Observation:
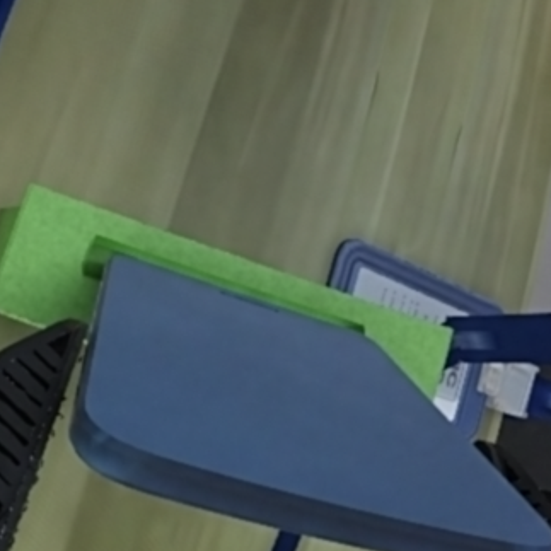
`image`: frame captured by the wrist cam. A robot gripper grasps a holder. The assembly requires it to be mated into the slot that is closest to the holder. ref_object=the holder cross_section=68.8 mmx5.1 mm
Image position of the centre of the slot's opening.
(227, 302)
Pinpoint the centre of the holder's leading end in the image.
(241, 303)
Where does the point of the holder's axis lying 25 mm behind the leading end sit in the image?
(254, 331)
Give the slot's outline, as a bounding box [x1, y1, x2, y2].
[78, 232, 367, 365]
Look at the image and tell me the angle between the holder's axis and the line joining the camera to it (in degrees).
16
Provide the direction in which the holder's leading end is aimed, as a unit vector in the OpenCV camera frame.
[-0.10, -0.09, 0.99]
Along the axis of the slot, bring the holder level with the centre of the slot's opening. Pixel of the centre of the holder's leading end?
(237, 303)
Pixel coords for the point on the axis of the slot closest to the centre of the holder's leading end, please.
(231, 301)
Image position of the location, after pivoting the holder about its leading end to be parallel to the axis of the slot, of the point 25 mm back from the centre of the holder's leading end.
(267, 297)
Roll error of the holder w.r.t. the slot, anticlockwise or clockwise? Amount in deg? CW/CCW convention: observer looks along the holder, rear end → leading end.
0 degrees
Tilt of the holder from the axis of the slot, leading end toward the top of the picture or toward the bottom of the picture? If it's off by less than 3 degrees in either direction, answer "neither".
Up
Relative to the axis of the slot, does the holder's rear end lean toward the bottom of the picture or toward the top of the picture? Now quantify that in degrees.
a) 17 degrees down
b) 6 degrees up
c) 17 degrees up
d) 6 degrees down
a
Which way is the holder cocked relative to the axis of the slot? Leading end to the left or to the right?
Right
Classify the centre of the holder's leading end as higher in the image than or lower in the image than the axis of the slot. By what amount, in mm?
0.4 mm lower
